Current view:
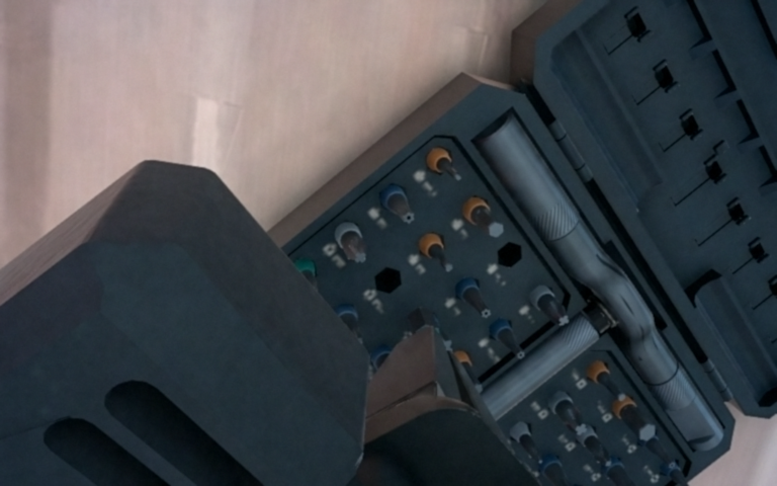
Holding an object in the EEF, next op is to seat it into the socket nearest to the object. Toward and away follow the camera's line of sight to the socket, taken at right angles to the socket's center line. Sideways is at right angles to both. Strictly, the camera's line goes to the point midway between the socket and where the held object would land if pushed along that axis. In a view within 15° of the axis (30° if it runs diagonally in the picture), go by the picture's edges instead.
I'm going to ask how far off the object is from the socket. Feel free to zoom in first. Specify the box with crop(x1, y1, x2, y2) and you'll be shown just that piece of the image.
crop(350, 240, 460, 350)
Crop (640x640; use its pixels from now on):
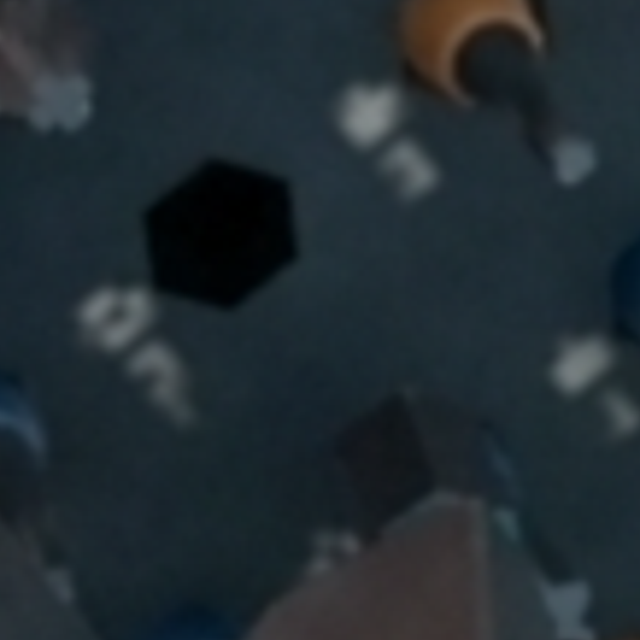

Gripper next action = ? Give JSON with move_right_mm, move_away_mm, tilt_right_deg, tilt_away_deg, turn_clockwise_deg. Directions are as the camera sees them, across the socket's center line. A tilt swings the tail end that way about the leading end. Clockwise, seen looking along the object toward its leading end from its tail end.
{"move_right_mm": -1.9, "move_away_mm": -8.4, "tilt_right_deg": 7, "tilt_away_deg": 1, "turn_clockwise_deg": 0}

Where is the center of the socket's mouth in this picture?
[221, 234]

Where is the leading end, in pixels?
[405, 451]

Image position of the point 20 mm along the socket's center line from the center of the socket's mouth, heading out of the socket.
[342, 433]

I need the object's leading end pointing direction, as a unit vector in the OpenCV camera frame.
[-0.15, -0.42, 0.89]

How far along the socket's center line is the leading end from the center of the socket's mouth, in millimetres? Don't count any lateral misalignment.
11 mm

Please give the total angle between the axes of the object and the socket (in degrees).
7
